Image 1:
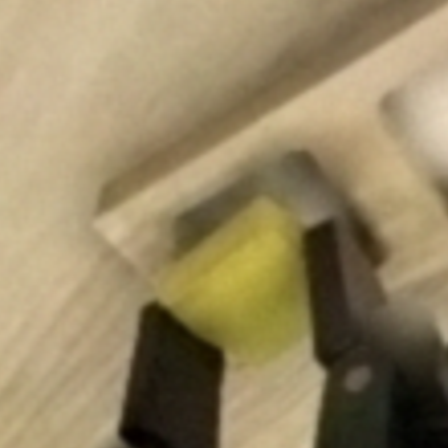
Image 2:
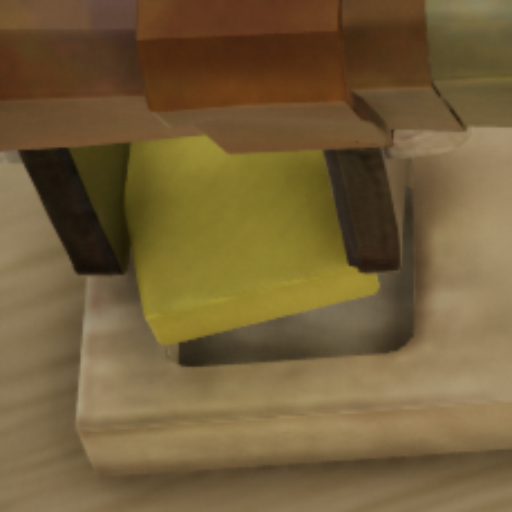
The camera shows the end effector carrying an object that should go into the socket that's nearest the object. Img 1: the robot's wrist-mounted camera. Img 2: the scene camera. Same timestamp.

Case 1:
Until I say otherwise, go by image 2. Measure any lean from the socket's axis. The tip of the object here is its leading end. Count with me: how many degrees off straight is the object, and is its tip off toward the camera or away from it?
8 degrees, away from the camera.

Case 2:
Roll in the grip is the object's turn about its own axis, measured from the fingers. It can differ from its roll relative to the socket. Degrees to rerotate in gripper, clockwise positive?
+14°

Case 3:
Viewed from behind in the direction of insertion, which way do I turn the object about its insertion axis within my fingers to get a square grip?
Clockwise

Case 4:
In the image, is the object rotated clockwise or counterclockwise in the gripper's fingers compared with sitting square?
counterclockwise

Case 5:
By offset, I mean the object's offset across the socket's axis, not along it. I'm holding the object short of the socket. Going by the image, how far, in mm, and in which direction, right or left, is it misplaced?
5 mm, left

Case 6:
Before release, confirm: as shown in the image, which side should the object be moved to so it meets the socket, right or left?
Right

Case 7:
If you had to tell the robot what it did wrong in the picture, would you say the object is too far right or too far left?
I'd say it's too far left.

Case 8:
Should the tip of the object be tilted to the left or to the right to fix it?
The tip should be tilted to the left.

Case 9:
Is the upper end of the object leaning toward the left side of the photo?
Yes

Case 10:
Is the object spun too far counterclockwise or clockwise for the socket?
Counterclockwise

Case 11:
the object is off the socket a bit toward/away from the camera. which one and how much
away, 2 mm
